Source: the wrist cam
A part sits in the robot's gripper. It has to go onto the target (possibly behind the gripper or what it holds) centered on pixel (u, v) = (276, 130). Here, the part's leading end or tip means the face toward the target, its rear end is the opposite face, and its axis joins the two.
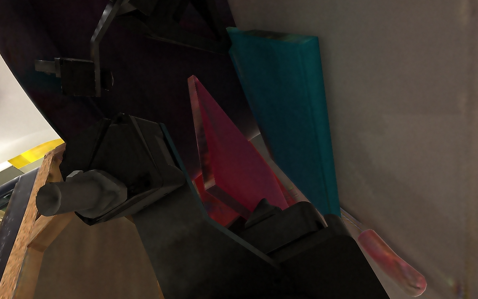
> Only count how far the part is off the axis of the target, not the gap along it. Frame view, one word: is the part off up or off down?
down
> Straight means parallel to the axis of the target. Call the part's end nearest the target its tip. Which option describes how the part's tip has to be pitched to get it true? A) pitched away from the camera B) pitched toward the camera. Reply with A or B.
A
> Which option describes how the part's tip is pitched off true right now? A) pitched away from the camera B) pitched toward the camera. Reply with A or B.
B
